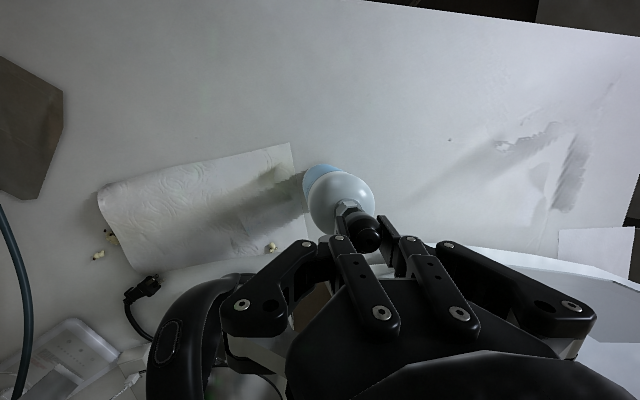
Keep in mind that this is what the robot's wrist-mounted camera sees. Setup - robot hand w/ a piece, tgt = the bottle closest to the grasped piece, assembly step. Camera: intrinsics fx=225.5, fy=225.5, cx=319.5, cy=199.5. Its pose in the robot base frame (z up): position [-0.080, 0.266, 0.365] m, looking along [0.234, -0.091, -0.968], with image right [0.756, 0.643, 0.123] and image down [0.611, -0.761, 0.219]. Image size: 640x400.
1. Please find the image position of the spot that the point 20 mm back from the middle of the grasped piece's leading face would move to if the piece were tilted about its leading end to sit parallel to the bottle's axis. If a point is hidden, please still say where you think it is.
(366,238)

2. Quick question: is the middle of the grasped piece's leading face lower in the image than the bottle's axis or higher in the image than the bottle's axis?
lower

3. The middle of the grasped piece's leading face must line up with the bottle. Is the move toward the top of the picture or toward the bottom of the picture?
up

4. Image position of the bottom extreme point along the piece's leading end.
(358,246)

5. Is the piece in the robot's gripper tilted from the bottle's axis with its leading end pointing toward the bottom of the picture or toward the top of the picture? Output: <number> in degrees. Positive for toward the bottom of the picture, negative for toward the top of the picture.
+7

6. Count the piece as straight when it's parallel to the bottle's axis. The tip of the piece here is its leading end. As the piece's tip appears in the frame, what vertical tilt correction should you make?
Tip tilted up

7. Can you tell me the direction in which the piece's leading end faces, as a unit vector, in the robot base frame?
[0.16, -0.03, -0.99]

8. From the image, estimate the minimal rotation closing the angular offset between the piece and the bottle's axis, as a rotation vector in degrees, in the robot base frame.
[2, 9, 0]

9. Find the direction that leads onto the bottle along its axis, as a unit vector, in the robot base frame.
[0.00, 0.00, -1.00]

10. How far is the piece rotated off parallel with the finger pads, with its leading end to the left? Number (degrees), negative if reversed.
0

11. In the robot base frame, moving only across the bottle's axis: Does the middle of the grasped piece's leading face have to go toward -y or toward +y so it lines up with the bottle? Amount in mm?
3.1 mm +y

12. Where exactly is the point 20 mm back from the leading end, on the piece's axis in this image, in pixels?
(363,235)

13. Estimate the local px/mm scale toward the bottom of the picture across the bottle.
1.2

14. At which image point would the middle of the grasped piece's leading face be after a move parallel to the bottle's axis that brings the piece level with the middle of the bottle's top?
(355,225)

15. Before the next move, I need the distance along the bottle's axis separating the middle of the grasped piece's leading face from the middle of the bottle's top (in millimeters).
7.3

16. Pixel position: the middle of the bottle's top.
(352,218)

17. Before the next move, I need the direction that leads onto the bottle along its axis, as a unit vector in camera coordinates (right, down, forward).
[-0.12, -0.22, 0.97]

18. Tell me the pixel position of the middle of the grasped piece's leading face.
(358,228)

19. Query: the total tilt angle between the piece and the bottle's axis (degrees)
9
